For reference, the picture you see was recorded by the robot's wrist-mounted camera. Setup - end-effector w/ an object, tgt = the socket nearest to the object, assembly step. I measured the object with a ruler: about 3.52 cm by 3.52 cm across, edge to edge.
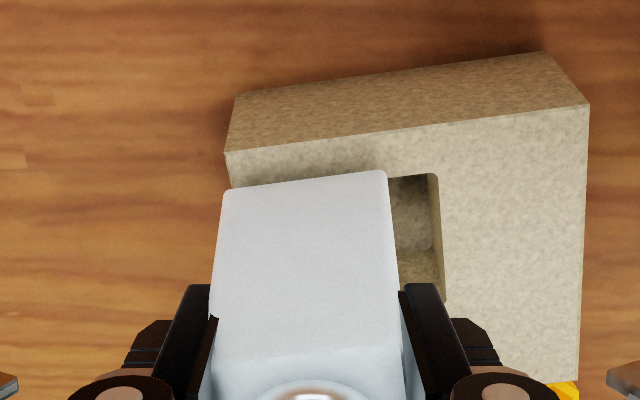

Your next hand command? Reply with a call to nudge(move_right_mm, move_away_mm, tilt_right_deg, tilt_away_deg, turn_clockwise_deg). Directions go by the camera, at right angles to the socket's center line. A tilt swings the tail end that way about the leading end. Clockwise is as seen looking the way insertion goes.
nudge(10.7, 5.6, 0, 7, 0)

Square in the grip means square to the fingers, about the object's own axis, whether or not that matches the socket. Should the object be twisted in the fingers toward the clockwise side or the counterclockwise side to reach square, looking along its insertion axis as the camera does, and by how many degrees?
the clockwise side, 7.7 degrees

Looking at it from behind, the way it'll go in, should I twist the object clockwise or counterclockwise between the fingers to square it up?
clockwise

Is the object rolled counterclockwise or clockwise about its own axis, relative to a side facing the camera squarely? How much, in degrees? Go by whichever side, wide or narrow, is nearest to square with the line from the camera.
counterclockwise, 9.0°

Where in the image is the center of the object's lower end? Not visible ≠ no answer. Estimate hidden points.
[315, 250]

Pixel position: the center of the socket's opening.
[362, 251]

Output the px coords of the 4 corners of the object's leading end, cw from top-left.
[222, 188], [385, 166], [402, 308], [251, 327]

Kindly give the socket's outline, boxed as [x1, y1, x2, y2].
[269, 171, 447, 322]

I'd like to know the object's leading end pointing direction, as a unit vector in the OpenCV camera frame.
[0.00, -0.39, 0.92]

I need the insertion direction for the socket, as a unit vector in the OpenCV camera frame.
[-0.01, -0.50, 0.86]

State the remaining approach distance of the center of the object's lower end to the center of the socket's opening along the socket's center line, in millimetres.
7 mm

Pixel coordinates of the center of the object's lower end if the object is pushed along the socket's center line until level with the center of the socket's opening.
[315, 234]

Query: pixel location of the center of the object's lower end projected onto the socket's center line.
[364, 268]

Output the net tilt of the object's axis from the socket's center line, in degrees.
7.5°
